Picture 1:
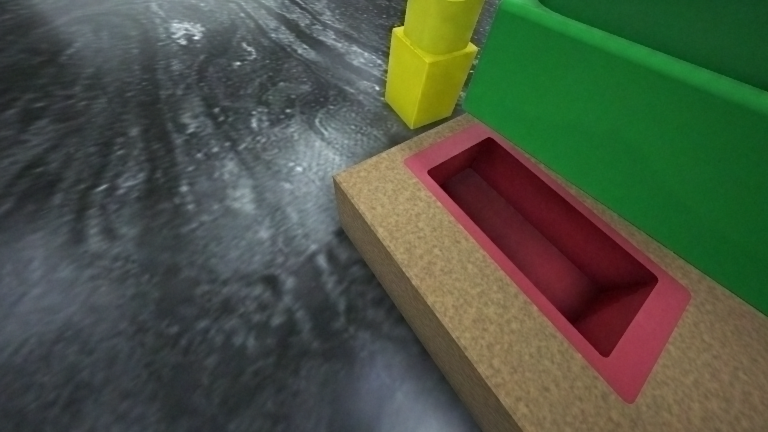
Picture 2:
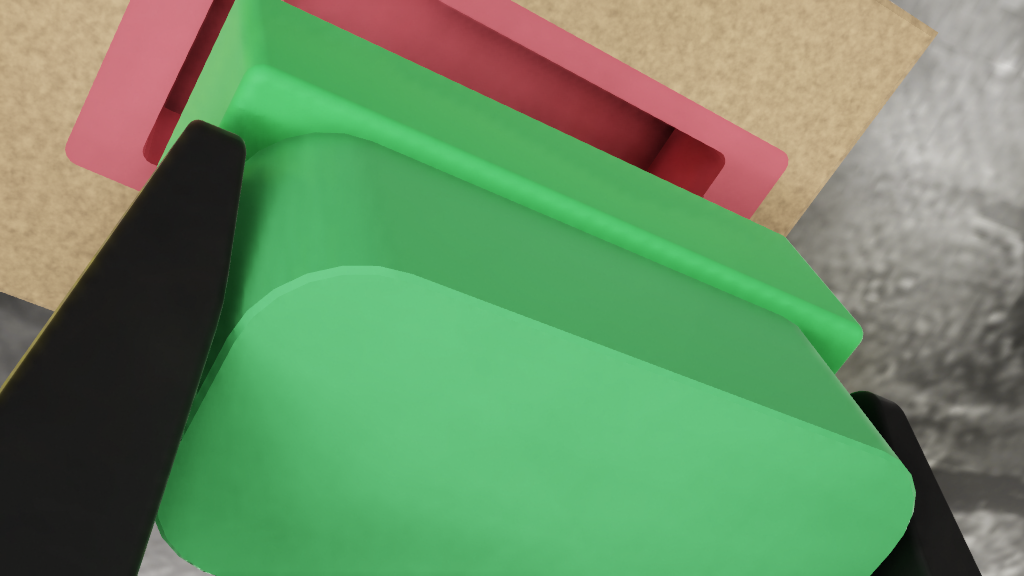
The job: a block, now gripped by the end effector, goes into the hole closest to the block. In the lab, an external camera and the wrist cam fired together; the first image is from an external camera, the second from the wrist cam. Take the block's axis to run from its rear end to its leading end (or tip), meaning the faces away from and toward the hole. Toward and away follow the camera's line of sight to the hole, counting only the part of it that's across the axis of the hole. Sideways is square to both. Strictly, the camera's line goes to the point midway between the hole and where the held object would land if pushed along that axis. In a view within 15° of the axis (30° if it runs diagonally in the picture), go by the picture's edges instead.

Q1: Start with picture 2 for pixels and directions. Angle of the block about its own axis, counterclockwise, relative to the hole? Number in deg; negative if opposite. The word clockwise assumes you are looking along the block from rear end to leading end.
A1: 1
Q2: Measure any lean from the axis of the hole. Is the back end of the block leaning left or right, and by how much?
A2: Right, 3°
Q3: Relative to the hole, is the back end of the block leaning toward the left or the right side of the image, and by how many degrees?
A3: Toward the right side, 3 degrees
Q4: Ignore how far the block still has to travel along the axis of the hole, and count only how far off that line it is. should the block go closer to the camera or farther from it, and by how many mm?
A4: farther from the camera, 1.5 mm
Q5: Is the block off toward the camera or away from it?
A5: toward
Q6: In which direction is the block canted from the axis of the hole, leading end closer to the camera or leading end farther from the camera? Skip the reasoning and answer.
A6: closer
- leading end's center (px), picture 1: (632, 163)
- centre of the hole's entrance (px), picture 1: (534, 221)
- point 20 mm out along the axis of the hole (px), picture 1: (593, 181)
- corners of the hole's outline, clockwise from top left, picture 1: (425, 171), (490, 135), (660, 278), (606, 360)
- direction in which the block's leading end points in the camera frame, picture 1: [-0.05, 0.54, 0.84]
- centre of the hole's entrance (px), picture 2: (447, 157)
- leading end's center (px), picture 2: (472, 256)
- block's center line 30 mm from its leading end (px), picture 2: (546, 445)
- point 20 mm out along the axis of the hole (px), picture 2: (468, 232)
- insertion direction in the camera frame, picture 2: [-0.16, -0.50, 0.85]
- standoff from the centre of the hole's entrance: 27.9 mm
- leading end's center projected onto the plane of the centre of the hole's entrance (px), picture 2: (442, 147)
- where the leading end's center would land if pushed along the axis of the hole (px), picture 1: (535, 225)
